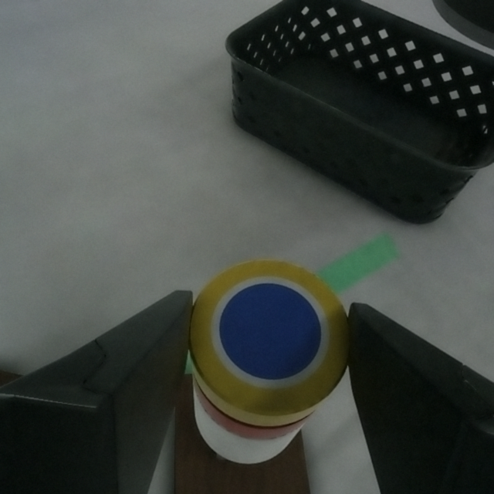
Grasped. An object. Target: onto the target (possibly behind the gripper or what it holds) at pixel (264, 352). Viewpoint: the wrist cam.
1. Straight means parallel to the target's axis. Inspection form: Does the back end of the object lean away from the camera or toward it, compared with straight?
The back end leans 2° toward the camera.
